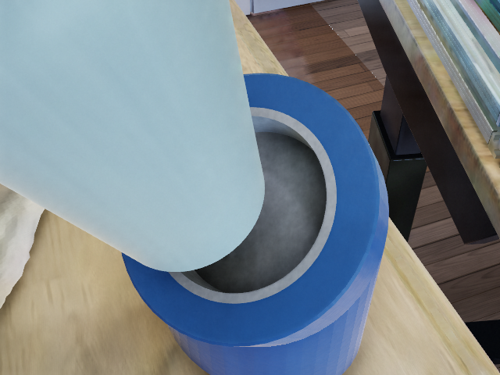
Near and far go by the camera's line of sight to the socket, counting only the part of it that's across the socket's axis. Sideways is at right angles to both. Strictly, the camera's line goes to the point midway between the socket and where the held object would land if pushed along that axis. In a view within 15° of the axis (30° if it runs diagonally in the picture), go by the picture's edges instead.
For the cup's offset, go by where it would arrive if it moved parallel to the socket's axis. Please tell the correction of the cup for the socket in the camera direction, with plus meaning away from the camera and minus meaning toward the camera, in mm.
-13 mm

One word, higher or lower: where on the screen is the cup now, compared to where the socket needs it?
lower

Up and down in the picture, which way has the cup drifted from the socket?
Down

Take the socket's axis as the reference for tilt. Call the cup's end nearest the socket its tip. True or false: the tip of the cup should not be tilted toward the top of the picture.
False
